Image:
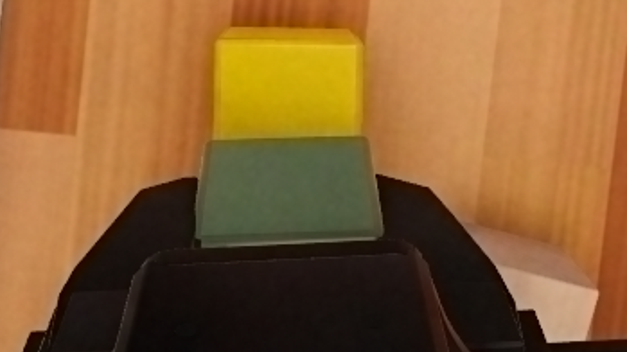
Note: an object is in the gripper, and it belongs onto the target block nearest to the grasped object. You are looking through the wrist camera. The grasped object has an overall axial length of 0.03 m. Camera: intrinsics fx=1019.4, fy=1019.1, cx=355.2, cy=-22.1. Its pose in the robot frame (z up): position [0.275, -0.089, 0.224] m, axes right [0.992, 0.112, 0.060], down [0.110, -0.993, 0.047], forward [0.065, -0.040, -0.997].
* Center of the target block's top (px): (287, 112)
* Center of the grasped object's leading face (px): (288, 203)
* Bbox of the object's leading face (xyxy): [203, 131, 369, 272]
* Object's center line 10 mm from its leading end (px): (288, 239)
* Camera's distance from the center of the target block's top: 19.7 cm
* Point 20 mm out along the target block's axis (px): (287, 133)
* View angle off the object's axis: 35 degrees

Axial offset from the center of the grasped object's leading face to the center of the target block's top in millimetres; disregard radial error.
Can't tell exactly from nearly end-on: about 15 to 35 mm. A look from the side would settle it.
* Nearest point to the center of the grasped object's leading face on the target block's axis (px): (287, 131)
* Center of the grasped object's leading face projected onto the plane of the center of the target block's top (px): (289, 178)

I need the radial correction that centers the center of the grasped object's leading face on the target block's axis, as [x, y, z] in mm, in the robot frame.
[-1.6, 12.6, 0.0]

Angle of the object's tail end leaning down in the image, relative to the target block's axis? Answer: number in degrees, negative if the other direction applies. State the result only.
20

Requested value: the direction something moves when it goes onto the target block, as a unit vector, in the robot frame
[0.00, 0.00, -1.00]

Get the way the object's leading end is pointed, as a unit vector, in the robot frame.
[-0.05, 0.33, -0.94]

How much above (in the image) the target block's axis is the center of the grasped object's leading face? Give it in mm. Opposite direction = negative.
-13

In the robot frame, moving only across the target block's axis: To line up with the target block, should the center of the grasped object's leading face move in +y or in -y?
+y

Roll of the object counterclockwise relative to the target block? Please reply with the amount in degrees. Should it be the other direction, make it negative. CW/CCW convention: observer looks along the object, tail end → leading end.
2

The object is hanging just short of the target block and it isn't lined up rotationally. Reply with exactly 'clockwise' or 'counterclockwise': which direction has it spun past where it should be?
counterclockwise
